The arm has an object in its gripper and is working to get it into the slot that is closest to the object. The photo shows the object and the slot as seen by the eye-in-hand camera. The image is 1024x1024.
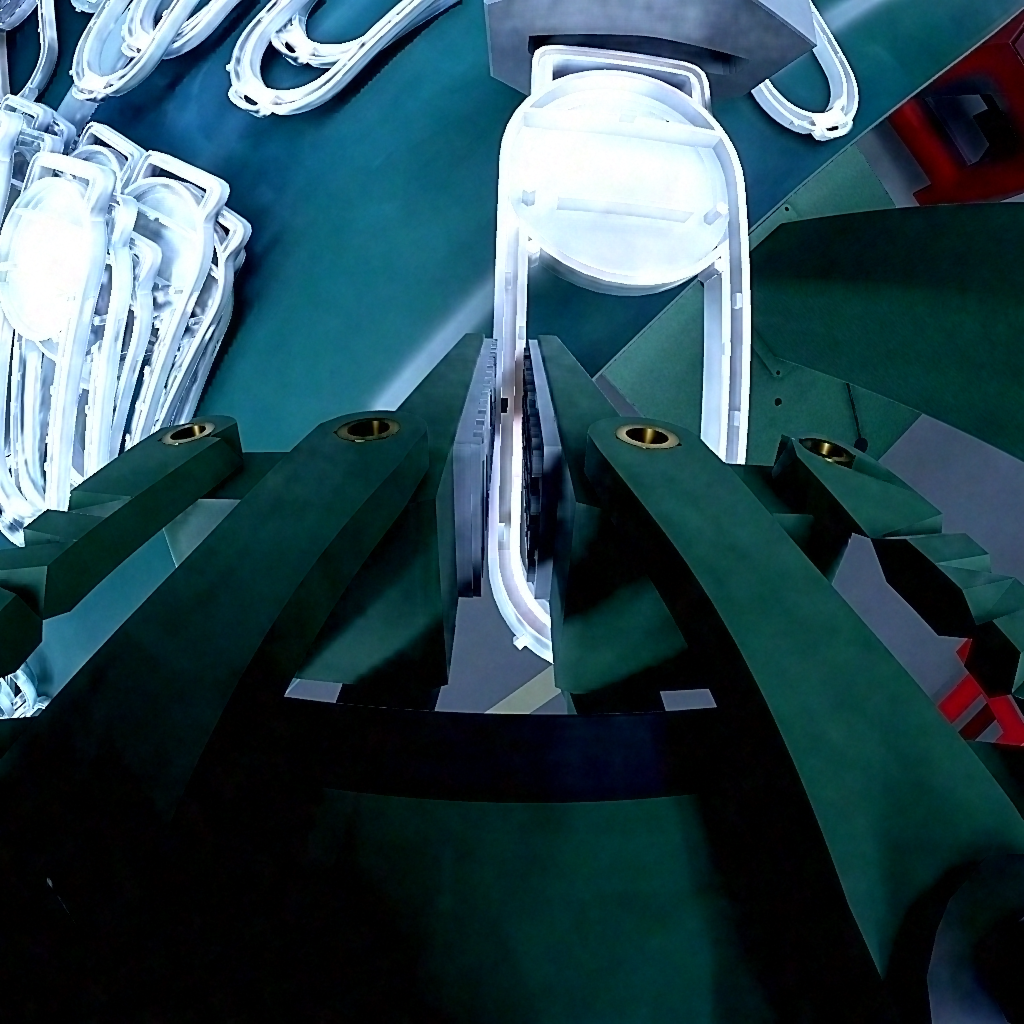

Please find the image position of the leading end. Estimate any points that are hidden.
(618, 61)
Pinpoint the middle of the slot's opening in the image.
(641, 50)
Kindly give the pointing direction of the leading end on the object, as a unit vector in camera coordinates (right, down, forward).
[0.03, -0.98, -0.19]
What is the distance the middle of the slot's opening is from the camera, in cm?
16.9 cm
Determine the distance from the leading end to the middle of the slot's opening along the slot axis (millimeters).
5.6 mm
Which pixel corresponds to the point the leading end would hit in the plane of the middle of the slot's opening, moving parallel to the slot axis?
(617, 46)
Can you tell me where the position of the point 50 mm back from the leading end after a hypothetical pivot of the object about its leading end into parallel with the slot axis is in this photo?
(626, 220)
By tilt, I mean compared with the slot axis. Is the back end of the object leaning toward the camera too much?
Yes
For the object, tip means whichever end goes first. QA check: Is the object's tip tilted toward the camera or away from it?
The tip is tilted 14.0° away from the camera.
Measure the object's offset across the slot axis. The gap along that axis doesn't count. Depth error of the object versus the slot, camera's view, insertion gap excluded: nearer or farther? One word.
nearer
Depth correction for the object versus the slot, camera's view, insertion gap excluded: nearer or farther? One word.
farther
